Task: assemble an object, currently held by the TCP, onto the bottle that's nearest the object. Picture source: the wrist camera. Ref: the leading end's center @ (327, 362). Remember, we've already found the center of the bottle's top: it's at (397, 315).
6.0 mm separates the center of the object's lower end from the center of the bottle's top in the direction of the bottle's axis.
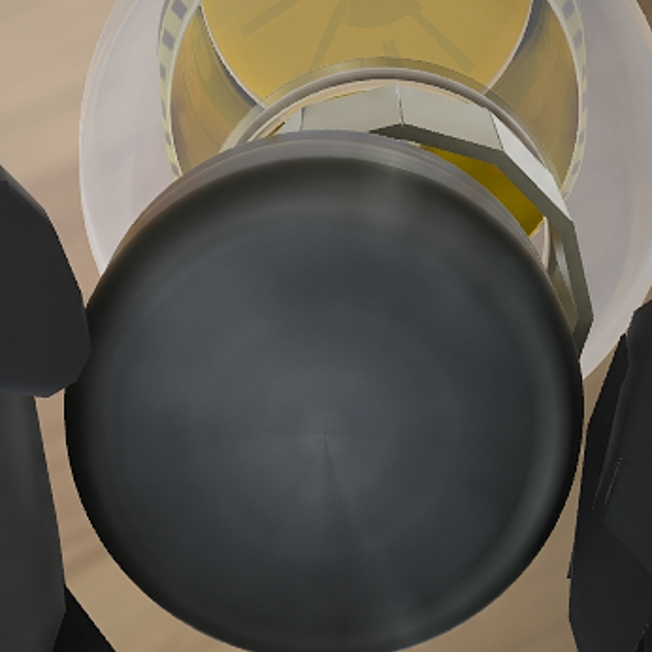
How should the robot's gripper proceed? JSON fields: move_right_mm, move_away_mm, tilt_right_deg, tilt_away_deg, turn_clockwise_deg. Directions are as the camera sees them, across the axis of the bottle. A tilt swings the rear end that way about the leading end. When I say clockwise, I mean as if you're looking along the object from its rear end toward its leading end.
{"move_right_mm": 6.3, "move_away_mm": -2.0, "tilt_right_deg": 0, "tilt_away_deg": 6, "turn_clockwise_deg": 0}
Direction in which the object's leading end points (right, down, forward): [-0.04, -0.23, 0.97]
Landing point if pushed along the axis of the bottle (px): (327, 338)
